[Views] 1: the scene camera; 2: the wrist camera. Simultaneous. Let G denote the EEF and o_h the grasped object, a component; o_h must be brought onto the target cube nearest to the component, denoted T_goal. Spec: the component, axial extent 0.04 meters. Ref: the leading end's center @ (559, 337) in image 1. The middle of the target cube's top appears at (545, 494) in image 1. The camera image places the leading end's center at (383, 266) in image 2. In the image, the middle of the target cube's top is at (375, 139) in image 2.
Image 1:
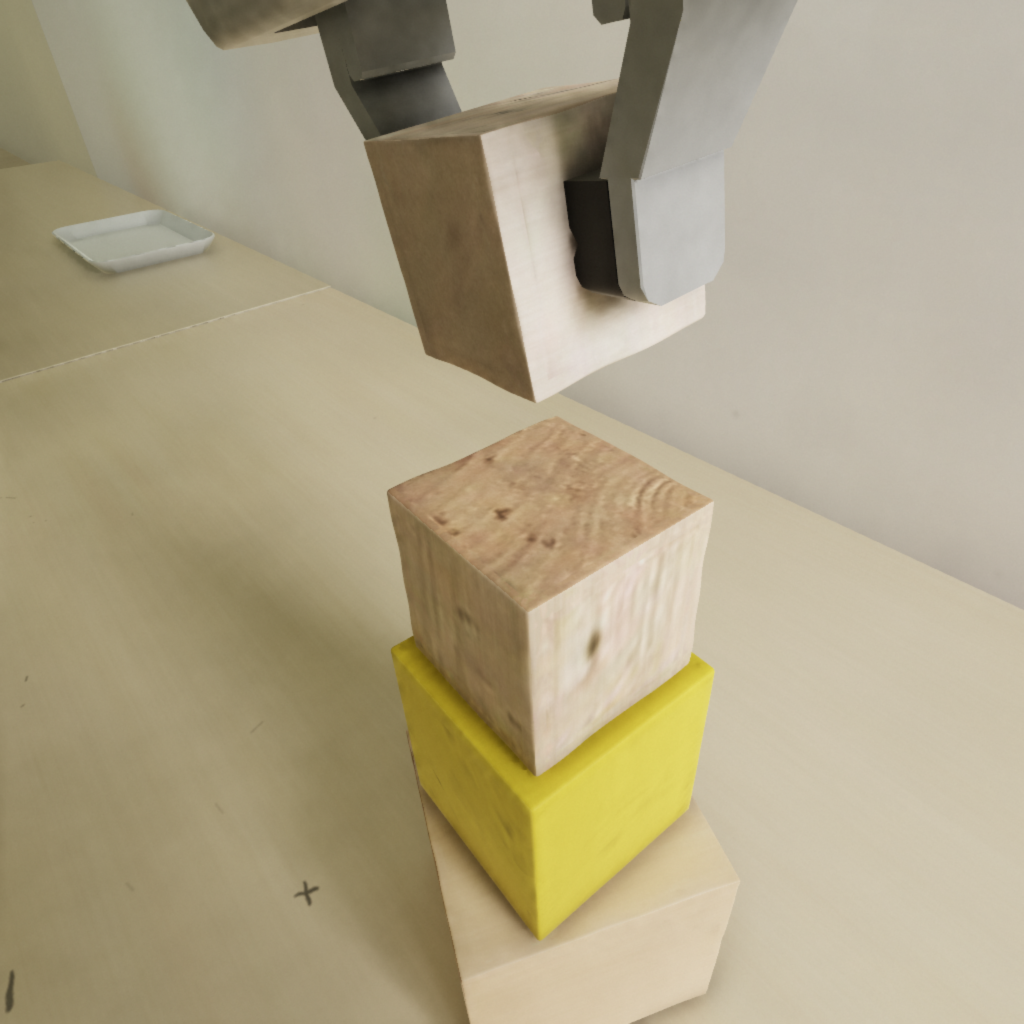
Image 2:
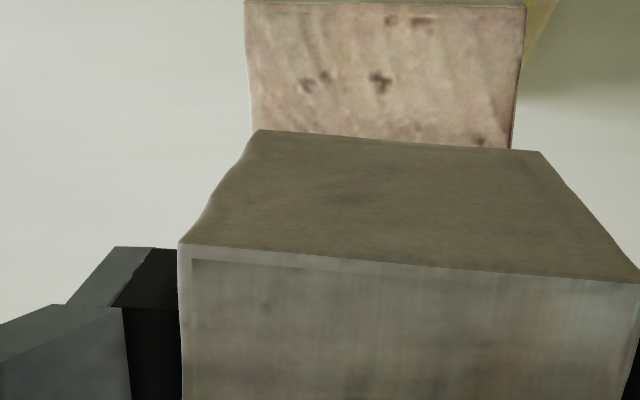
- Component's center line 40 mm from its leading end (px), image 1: (518, 106)
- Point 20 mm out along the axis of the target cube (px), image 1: (543, 410)
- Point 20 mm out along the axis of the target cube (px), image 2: (360, 183)
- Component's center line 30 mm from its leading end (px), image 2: (386, 389)
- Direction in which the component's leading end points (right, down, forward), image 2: [0.08, -0.35, 0.93]
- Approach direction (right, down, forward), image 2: [0.20, -0.43, 0.88]
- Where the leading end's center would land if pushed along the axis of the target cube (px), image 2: (401, 183)
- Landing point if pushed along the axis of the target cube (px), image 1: (560, 469)
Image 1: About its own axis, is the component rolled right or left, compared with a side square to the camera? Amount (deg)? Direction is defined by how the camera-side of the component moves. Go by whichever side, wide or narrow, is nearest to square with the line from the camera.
Right, 34°
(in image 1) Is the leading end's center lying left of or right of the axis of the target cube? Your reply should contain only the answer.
Right
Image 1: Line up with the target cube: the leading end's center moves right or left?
Left
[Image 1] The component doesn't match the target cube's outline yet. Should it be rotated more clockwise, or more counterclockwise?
It should be rotated more counterclockwise.
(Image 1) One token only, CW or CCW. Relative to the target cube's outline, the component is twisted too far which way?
CW
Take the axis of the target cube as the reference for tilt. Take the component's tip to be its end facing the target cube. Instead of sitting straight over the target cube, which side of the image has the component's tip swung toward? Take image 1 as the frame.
Right
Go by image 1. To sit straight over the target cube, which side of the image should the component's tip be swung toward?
Left
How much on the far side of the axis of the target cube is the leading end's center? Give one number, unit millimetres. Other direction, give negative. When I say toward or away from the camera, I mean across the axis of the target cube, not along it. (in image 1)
10
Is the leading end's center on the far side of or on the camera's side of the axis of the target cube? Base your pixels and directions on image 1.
Far side
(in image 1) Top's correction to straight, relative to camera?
2° toward the camera.
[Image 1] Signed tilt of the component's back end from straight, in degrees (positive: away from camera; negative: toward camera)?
+2°
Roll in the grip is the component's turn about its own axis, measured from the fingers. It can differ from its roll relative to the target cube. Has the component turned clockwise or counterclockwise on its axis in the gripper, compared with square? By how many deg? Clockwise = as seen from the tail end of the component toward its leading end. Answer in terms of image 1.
Clockwise, 3°
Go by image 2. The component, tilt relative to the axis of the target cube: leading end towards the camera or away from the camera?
Away
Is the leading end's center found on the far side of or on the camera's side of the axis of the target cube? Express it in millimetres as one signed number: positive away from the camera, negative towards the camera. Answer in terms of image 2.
7
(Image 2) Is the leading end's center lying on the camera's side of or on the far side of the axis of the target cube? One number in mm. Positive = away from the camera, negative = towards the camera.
7
